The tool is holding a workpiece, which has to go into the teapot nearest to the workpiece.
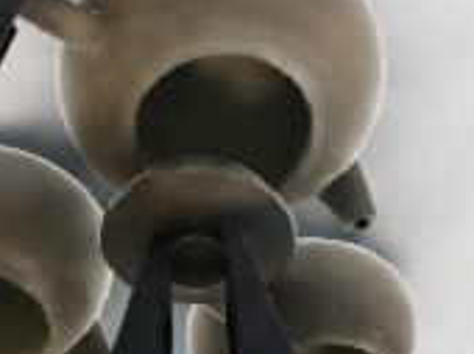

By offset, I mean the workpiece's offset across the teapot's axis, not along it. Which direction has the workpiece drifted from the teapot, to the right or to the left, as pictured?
It has drifted to the left.

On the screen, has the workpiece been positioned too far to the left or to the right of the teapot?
It has been positioned too far to the left.

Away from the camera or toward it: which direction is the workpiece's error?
Away from the camera.

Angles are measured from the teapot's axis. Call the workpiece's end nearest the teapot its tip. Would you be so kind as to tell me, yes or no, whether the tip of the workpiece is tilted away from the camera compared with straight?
No

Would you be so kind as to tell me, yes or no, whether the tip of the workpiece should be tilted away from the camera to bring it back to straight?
Yes

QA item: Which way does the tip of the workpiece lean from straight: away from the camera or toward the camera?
The tip leans 5.0° toward the camera.
